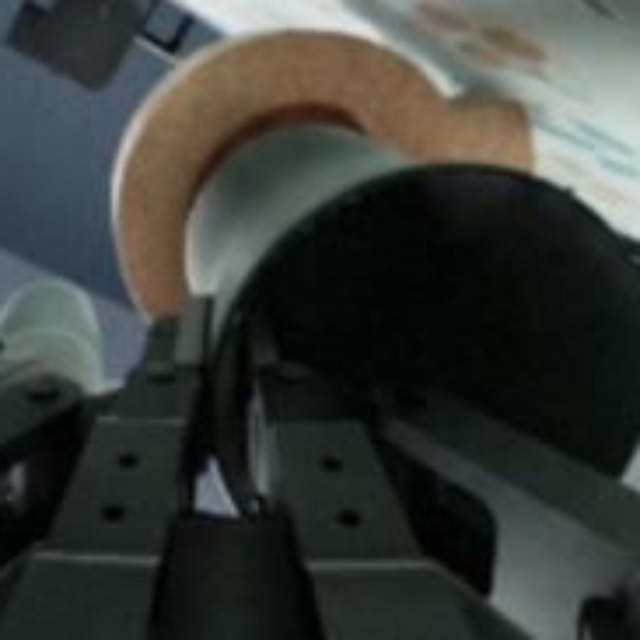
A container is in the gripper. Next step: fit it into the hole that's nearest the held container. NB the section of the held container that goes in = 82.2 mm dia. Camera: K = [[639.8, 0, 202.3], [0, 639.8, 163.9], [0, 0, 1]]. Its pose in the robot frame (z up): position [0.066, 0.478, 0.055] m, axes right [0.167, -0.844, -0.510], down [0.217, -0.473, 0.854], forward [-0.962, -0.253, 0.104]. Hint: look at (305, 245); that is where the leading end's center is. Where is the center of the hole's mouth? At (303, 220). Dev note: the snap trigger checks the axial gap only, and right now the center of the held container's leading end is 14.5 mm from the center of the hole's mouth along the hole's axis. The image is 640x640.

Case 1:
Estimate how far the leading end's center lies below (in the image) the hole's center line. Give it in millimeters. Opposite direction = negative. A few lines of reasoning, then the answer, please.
Leading end at (305, 245), hole at (303, 220)
Gap along the axis ≈ 14.5 mm
Pushed straight in, it lands at (292, 231)
Its miss has a component of 10.4 px down in the image
Scale that way ≈ 2.66 px/mm
Offset = 10.4 / 2.66 = 3.9 mm
Answer: +3.9

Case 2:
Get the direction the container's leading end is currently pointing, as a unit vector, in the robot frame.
[-1.00, -0.07, 0.01]

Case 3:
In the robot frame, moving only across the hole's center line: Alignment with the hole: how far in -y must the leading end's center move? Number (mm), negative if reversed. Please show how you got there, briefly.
Move right ≈ 3.9 mm, along [0.00, -0.86, -0.52]
Move down in the image ≈ -3.9 mm, along [0.00, -0.52, 0.86]
y: 3.9 × -0.86 + -3.9 × -0.52 = -1.3 mm
Answer: +1.3

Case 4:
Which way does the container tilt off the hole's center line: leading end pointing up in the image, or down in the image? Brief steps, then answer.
Leading end at (305, 245)
50 mm back along its center line: (357, 302)
If it were straight, that would be at (367, 309)
The difference has a component of 7.7 px up in the image
At about 3.55 px/mm, that's 7.7 / 3.55 = 2.2 mm
Its tail end leans asin(2.2 / 50) = 3° that way, so its leading end points down in the image
Answer: down

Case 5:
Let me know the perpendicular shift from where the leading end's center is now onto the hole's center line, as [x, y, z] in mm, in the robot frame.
[0.0, -1.3, -5.3]

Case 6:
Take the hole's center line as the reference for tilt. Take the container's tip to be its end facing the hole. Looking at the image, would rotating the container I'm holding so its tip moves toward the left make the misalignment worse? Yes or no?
No
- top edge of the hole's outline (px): (307, 102)
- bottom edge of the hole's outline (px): (299, 329)
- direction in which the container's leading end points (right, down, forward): [-0.11, -0.18, 0.98]
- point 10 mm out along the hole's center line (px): (312, 229)
